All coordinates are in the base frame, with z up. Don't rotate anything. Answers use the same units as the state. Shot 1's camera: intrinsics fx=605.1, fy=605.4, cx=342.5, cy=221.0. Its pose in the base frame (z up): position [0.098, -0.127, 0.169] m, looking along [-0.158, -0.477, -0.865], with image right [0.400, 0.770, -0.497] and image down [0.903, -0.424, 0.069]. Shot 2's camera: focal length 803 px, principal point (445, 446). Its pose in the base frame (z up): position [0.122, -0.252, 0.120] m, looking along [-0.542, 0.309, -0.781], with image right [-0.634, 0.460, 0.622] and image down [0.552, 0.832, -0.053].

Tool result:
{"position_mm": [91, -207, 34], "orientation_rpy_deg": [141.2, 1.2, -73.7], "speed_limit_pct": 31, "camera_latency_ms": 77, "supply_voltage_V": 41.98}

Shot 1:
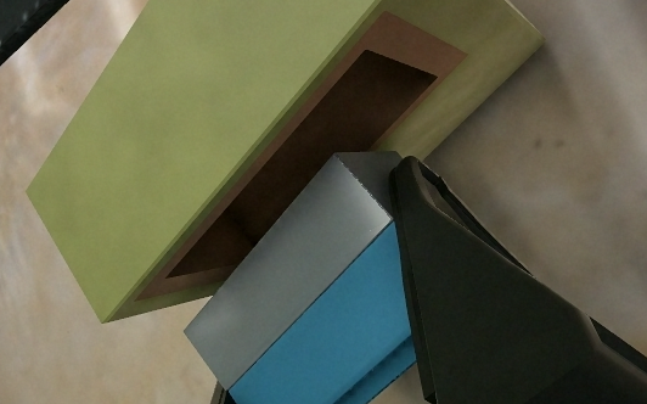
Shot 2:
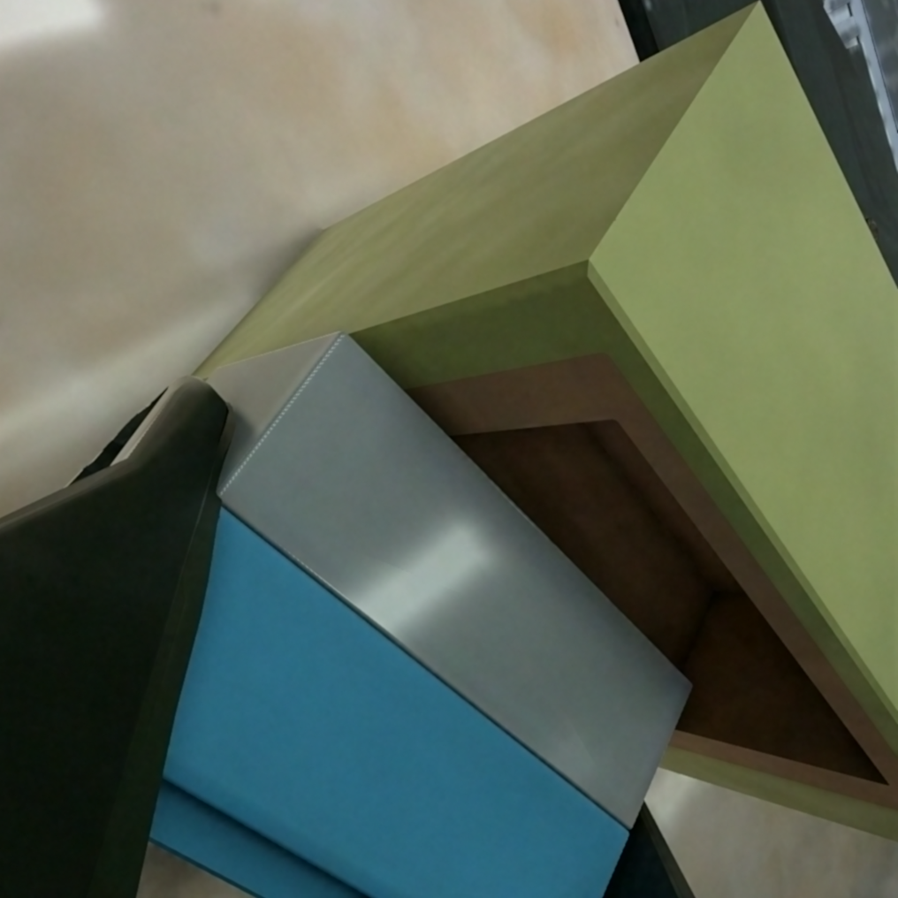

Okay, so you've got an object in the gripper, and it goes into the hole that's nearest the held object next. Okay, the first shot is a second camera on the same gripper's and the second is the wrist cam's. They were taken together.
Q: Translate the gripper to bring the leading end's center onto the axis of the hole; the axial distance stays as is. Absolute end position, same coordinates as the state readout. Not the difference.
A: [86, -187, 48]

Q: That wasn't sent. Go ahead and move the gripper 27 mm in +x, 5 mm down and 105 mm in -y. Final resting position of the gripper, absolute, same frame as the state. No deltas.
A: [118, -312, 29]
